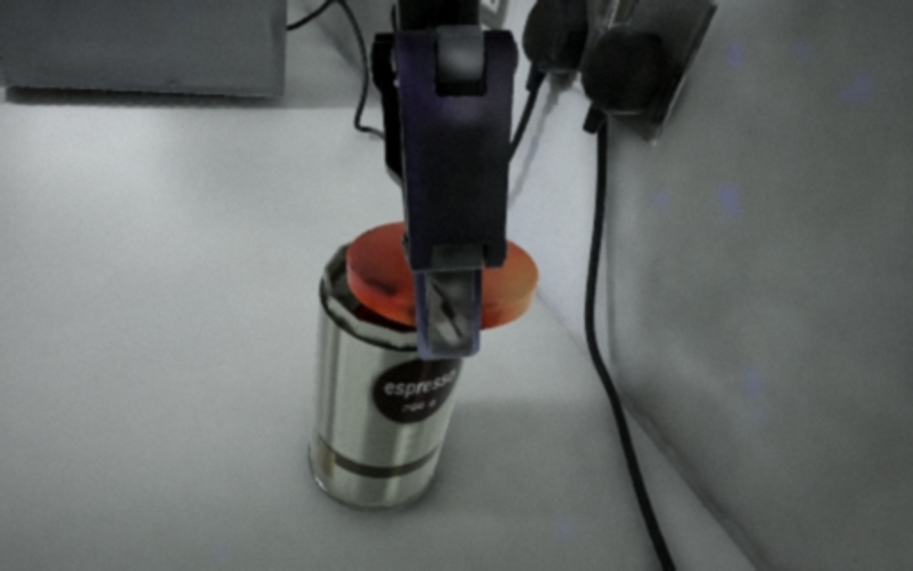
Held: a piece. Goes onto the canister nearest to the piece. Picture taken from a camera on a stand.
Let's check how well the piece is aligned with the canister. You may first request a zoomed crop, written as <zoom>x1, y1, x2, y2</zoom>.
<zoom>210, 70, 630, 490</zoom>
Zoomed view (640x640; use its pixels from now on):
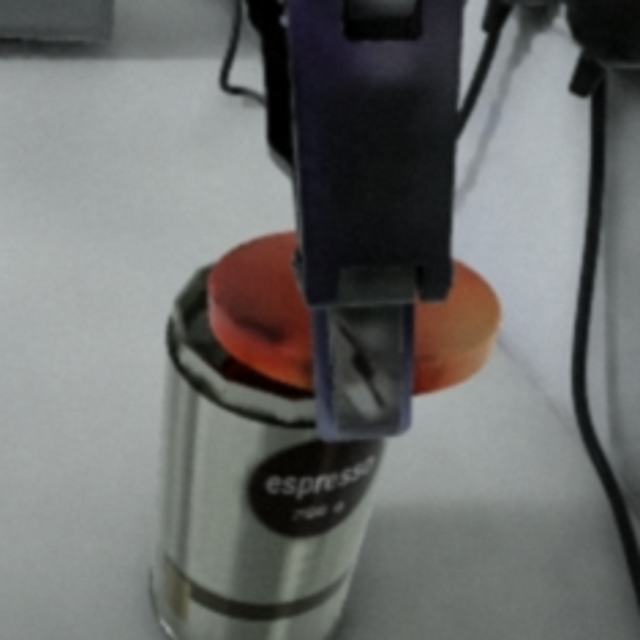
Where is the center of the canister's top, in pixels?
(297, 316)
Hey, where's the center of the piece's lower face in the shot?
(353, 319)
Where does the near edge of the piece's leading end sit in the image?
(340, 395)
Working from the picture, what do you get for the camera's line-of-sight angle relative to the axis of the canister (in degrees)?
52 deg
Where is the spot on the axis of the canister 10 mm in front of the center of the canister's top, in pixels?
(302, 289)
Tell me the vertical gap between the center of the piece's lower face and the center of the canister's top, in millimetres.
12.2 mm
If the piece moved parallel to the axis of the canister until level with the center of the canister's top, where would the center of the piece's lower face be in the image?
(345, 353)
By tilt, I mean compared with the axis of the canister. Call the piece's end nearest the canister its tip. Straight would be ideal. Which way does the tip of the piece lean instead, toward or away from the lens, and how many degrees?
Toward the lens, 9°
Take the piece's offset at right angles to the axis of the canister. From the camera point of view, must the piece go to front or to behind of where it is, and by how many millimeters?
To behind, 12.1 mm
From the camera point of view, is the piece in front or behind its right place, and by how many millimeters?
In front, 12.1 mm
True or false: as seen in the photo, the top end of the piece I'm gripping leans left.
True
